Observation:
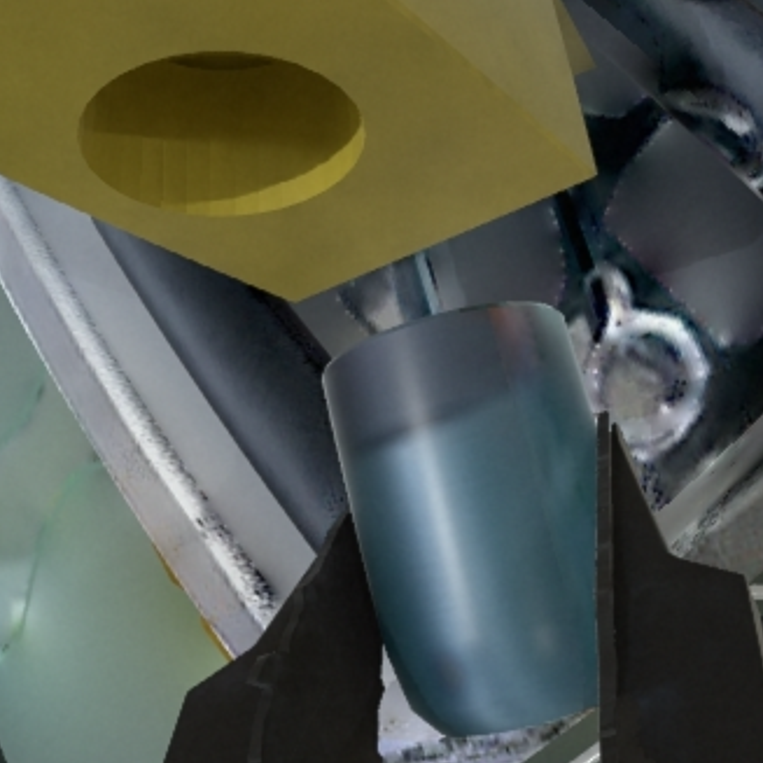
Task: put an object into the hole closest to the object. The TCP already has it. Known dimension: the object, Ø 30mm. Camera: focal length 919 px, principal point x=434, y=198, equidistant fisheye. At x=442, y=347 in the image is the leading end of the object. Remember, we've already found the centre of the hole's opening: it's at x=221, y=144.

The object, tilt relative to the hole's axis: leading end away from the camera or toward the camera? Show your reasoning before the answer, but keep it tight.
If it were straight, the object would be seen about 70° from end-on
It's seen about 75° from end-on
Its back end leans 75 - 70 = 5° away from the camera, so its leading end points toward the camera
Answer: Toward
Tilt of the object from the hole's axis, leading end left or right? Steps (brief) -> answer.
Leading end at x=442, y=347
30 mm back along its center line: x=507, y=590
If it were straight, that would be at x=476, y=595
The difference has a component of 34.1 px right
At about 8.85 px/mm, that's 34.1 / 8.85 = 3.9 mm
Its back end leans asin(3.9 / 30) = 7° that way, so its leading end points left
Answer: Left
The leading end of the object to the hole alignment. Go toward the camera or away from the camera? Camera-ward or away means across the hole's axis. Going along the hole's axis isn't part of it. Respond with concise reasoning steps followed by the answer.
Leading end at x=442, y=347, hole at x=221, y=144
Gap along the axis ≈ 24.0 mm
Pushed straight in, it lands at x=420, y=178
Its miss has a component of 48.4 px away from the camera
Scale that way ≈ 4.28 px/mm
Offset = 48.4 / 4.28 = 11.3 mm
Answer: Toward
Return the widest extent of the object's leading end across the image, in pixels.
249 px
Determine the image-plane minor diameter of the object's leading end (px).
64 px
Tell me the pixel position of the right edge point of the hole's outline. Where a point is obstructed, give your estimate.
x=365, y=133
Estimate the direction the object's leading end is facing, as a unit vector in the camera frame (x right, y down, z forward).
[-0.24, -0.88, 0.41]
